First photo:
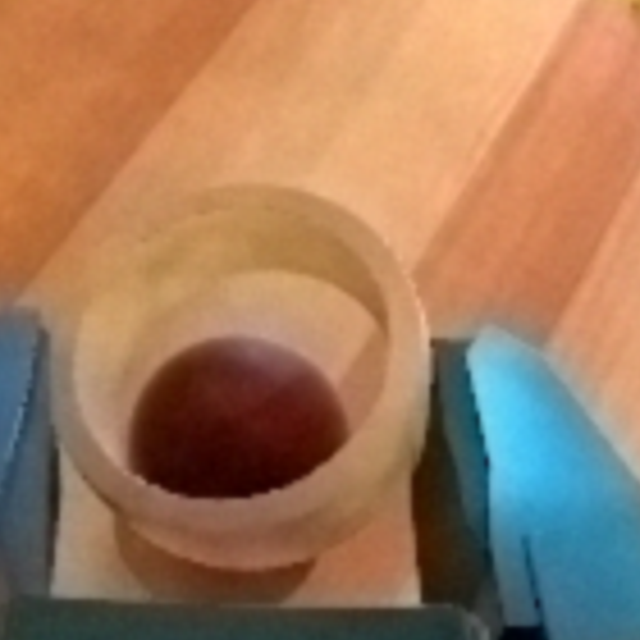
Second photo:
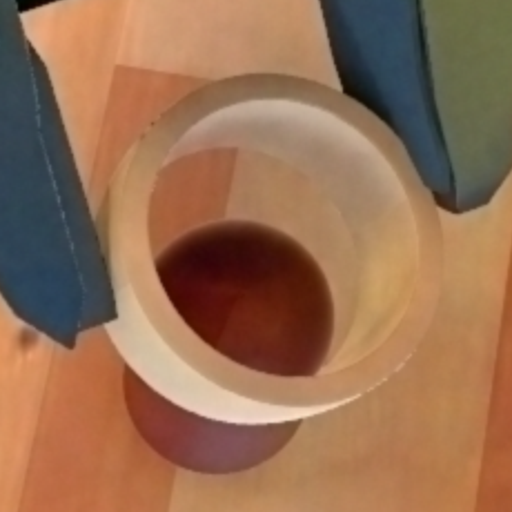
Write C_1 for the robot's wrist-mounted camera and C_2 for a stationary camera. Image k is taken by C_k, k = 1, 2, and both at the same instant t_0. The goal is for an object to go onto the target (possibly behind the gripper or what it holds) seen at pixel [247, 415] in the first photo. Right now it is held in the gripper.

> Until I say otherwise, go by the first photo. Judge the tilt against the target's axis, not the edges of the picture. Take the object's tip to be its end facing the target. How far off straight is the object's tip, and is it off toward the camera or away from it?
2°, toward the camera
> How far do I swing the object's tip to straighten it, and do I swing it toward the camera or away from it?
2°, away from the camera
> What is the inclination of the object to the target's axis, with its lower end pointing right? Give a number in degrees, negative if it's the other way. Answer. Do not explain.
17
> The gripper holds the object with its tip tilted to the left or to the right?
The tip is tilted to the right.
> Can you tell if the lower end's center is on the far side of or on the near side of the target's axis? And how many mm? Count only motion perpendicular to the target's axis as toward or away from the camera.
near side, 0.6 mm
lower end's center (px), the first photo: [256, 400]
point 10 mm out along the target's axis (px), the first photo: [253, 393]
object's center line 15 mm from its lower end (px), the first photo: [228, 347]
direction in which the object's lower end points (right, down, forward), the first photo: [0.18, 0.58, 0.79]
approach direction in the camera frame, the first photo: [-0.09, 0.50, 0.86]
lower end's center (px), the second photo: [240, 269]
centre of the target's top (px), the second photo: [240, 292]
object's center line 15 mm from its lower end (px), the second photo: [286, 235]
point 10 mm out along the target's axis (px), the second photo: [245, 272]
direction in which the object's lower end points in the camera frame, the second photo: [-0.22, 0.19, 0.96]
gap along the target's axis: 9.8 mm
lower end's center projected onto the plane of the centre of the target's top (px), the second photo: [236, 288]
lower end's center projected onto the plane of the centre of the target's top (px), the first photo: [250, 421]
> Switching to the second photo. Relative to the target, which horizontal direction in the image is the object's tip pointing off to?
Left
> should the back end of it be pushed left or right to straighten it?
left
